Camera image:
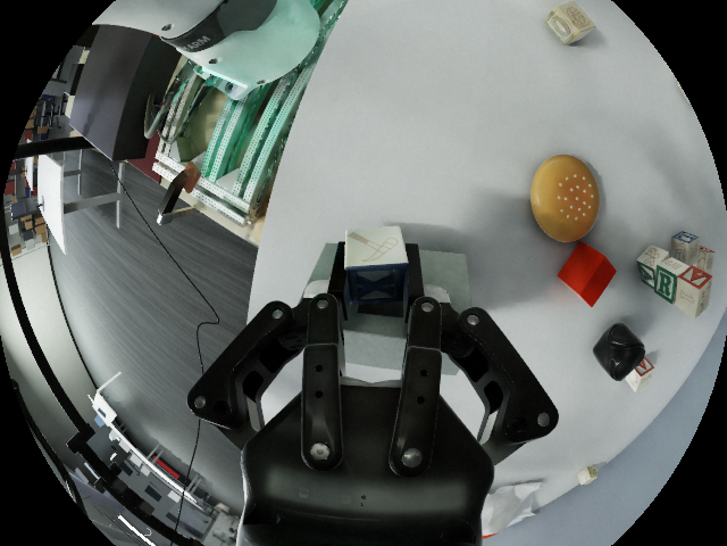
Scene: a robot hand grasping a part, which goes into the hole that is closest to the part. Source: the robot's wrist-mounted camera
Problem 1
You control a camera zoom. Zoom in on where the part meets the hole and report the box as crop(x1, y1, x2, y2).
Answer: crop(280, 240, 430, 390)
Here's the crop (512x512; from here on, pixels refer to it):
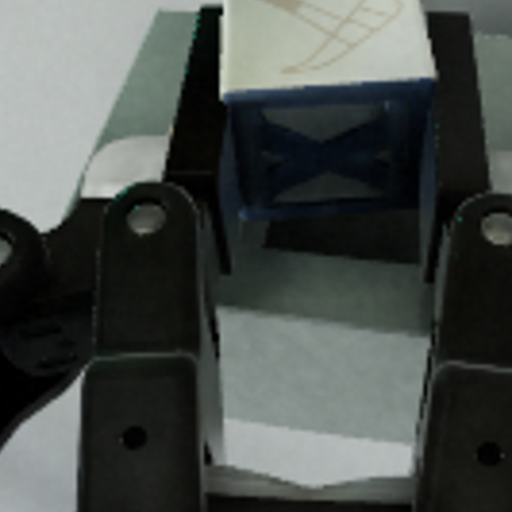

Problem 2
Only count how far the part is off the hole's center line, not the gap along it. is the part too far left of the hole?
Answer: yes

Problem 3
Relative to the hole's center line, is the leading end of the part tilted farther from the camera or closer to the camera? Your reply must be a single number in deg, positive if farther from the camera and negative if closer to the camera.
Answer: 0

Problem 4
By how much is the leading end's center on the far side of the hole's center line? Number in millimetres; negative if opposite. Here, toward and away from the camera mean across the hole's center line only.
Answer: 5.3

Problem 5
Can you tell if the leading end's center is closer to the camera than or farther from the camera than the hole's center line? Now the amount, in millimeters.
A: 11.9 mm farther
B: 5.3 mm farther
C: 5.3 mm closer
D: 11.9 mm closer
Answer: B

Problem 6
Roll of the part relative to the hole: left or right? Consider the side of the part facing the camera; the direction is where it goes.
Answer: Right

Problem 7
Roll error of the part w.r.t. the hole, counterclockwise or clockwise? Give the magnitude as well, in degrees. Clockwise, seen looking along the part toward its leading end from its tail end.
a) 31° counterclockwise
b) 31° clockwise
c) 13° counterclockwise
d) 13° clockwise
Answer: c

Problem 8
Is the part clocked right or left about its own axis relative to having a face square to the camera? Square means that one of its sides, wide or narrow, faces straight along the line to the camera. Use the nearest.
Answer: Right

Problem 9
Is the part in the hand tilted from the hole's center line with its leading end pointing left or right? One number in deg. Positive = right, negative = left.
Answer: -1

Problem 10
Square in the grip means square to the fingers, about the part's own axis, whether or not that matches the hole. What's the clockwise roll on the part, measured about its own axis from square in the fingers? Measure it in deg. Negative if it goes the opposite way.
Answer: -6

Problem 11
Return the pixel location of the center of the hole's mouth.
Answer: [350, 178]

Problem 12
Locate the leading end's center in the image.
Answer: [327, 147]

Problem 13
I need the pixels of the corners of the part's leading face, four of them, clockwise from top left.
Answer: [240, 89], [402, 79], [426, 213], [240, 225]

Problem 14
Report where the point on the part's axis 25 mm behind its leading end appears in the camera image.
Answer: [324, 35]

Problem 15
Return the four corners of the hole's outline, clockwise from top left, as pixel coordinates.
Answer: [277, 101], [450, 117], [436, 268], [237, 245]

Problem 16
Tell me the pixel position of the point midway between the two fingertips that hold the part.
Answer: [335, 54]

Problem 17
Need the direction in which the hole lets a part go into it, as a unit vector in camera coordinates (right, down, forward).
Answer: [0.06, 0.70, 0.71]

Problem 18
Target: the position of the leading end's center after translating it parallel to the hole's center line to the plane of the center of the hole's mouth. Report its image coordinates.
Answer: [327, 154]
